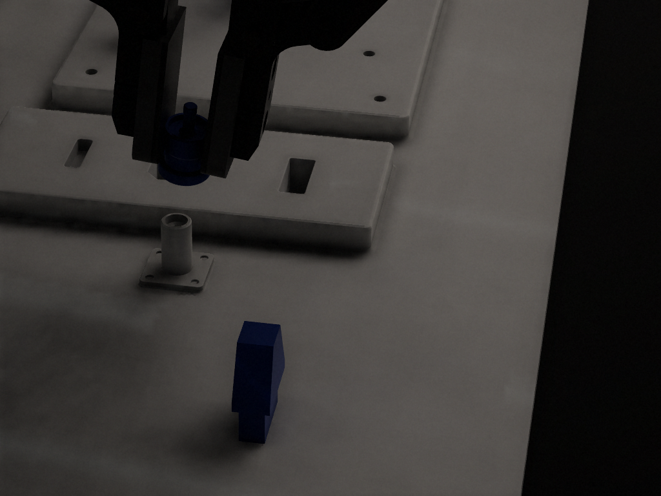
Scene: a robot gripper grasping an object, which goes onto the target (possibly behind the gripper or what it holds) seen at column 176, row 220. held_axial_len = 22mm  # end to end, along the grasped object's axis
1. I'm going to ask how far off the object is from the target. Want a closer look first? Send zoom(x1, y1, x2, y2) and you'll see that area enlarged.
zoom(70, 80, 270, 280)
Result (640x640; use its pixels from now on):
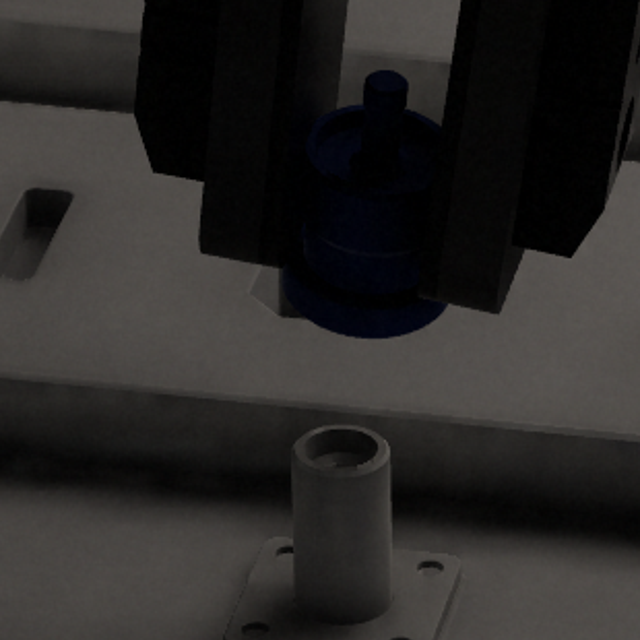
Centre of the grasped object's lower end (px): (366, 288)
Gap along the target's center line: 13.8 mm

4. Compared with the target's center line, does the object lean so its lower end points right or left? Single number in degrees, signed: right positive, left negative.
-5

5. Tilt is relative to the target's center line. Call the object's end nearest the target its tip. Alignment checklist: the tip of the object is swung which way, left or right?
left
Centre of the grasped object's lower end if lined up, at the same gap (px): (338, 305)
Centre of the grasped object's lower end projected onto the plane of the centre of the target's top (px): (368, 430)
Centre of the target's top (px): (340, 448)
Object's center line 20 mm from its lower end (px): (385, 96)
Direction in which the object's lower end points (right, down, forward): [-0.12, 0.76, 0.64]

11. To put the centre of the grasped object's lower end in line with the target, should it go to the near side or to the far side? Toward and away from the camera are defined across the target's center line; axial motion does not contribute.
Near side

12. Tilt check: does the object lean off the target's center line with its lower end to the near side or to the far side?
Far side

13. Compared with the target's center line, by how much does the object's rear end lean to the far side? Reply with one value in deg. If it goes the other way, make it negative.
-9
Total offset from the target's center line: 3.6 mm
